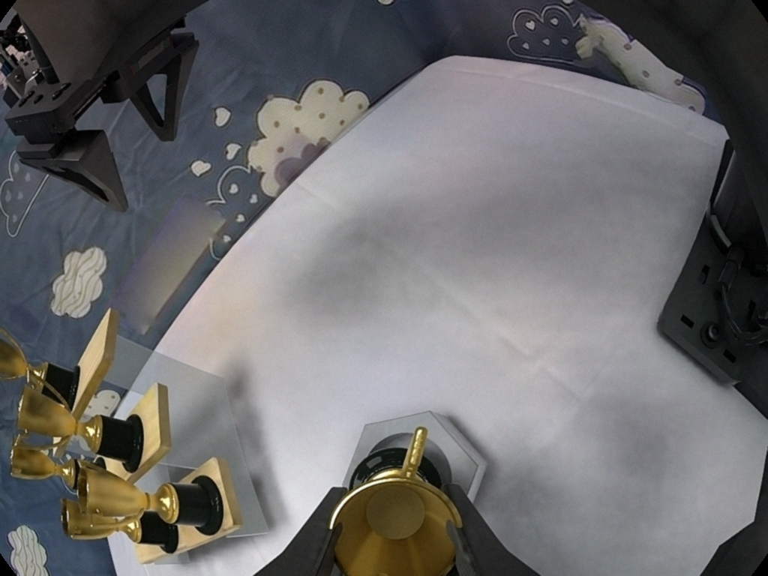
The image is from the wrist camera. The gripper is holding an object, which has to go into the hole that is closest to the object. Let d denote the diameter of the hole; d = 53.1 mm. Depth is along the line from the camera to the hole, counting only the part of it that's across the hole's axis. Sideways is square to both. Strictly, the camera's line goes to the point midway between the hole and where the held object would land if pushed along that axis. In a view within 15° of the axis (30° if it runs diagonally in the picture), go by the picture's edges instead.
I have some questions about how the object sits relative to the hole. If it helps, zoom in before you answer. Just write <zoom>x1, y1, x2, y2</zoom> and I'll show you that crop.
<zoom>120, 186, 510, 576</zoom>
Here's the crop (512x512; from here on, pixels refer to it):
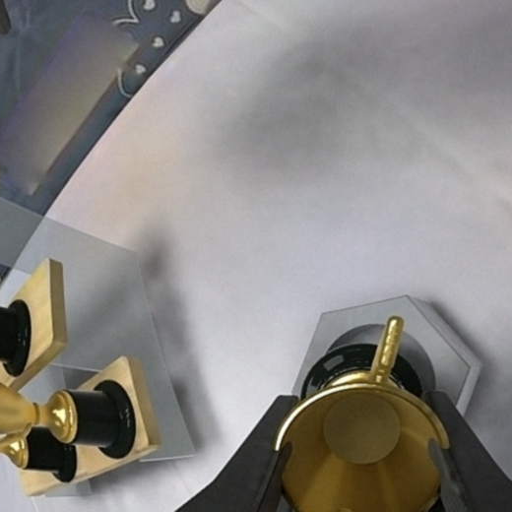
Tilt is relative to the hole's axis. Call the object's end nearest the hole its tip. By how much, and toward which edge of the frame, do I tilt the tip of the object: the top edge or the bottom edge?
6° toward the bottom edge
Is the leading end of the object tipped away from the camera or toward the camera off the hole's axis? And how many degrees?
Away, 24°
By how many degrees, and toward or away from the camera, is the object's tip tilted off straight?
24 degrees, away from the camera.
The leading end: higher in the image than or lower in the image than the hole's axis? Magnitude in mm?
Lower, 6.1 mm
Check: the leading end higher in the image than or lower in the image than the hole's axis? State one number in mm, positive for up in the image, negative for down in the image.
-6.1
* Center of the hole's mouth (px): (373, 384)
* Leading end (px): (362, 401)
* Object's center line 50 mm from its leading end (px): (361, 422)
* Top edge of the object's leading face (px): (350, 343)
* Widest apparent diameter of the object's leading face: 124 px
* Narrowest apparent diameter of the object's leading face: 114 px
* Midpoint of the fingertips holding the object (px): (360, 409)
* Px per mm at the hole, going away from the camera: 2.2
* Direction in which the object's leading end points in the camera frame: [0.04, 0.49, 0.87]
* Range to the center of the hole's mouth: 18.5 cm
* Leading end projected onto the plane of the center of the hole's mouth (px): (373, 398)
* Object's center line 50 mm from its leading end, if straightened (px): (289, 415)
